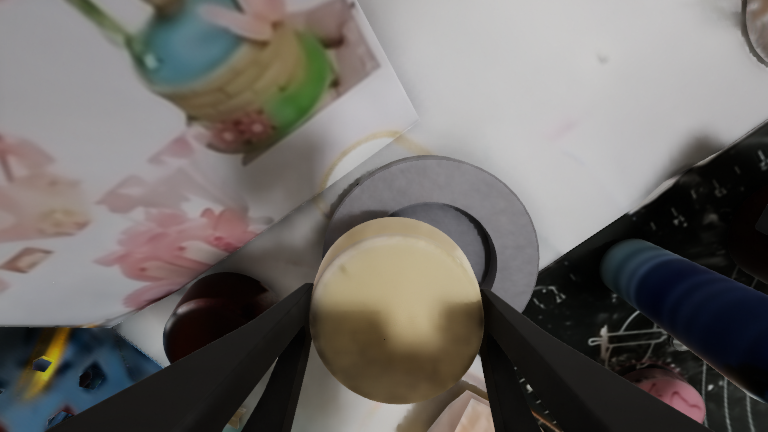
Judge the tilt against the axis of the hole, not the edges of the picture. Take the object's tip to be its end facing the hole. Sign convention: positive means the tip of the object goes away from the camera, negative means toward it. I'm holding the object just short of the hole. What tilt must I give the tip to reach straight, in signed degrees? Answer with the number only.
-10

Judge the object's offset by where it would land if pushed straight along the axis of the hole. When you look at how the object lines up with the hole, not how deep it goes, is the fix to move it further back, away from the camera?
Yes

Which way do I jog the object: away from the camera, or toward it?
away

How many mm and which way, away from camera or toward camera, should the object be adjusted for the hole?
3 mm away from the camera.

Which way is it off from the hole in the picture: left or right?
Left
